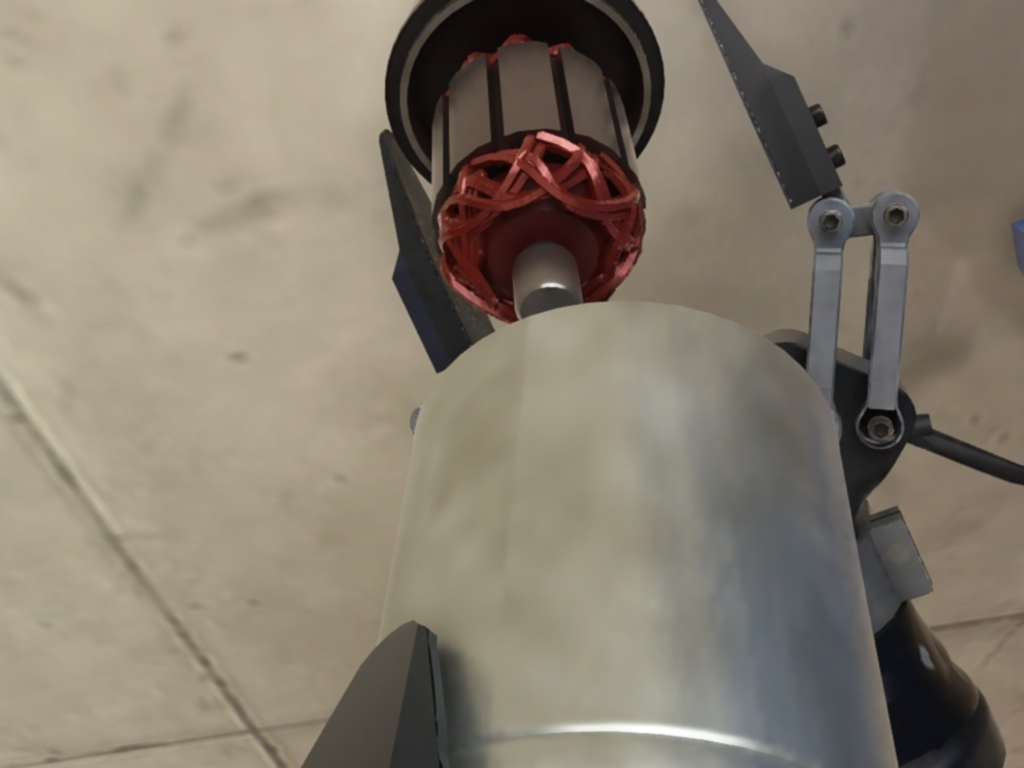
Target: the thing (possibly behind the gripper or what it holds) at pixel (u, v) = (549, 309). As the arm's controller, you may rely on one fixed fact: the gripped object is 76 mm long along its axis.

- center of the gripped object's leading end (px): [622, 462]
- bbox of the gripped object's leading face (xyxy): [413, 299, 838, 587]
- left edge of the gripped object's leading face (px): [418, 471]
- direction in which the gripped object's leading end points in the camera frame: [0.07, -0.69, 0.72]
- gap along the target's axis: 39.2 mm
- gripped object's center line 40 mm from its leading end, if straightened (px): [663, 717]
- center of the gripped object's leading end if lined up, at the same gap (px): [569, 483]
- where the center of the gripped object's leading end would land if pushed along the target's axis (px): [594, 289]
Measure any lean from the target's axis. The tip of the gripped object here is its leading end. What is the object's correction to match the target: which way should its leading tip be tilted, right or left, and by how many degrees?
Left, 7 degrees
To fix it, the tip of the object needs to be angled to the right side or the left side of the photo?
It needs to be angled to the left side.
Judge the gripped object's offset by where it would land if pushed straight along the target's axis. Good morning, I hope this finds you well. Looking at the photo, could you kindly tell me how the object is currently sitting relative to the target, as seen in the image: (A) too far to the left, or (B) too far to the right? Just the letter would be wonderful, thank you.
B
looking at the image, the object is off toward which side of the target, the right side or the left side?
the right side
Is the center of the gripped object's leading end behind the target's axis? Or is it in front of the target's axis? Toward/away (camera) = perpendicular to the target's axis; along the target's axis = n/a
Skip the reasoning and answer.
in front
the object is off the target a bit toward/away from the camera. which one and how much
toward, 2.9 mm
